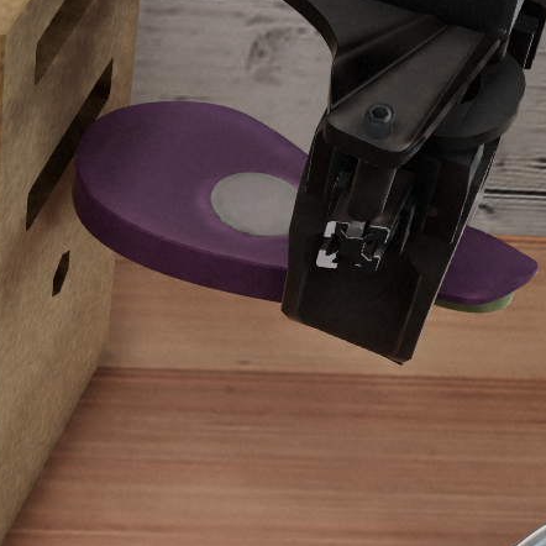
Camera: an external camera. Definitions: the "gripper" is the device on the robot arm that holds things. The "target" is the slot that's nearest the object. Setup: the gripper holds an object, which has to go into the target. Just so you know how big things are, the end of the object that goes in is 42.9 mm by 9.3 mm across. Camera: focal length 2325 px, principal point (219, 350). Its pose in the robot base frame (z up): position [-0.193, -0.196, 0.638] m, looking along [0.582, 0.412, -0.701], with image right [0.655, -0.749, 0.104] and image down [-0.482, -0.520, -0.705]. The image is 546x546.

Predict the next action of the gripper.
Roll the object 2° counterclockwise, as seen from its rear end. Move the object 1.2 mm up in the image and 2.0 mm closer to the camera. Then guide it straight in.

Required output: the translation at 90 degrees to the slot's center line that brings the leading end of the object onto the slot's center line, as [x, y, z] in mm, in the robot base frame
[-0.7, -0.3, 2.2]

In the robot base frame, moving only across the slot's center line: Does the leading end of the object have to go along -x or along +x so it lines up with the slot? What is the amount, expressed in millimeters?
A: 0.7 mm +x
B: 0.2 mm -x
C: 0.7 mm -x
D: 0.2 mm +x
C

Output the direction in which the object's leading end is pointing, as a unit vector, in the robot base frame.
[-0.40, 0.92, 0.02]

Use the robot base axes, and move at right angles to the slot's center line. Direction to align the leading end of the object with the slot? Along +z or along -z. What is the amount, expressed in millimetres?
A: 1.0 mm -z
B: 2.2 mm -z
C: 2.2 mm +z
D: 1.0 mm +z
C

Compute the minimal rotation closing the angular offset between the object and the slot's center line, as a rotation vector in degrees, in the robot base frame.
[-1, 0, -1]

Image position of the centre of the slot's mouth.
(70, 142)

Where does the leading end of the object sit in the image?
(79, 151)

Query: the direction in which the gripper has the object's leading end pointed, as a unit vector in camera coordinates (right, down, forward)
[-0.95, -0.30, 0.14]

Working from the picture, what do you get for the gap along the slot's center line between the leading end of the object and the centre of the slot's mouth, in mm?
1.6 mm

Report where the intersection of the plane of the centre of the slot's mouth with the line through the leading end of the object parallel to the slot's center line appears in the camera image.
(71, 149)

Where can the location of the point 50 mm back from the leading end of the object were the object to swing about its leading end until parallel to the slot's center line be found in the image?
(333, 228)

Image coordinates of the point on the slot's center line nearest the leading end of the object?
(78, 144)
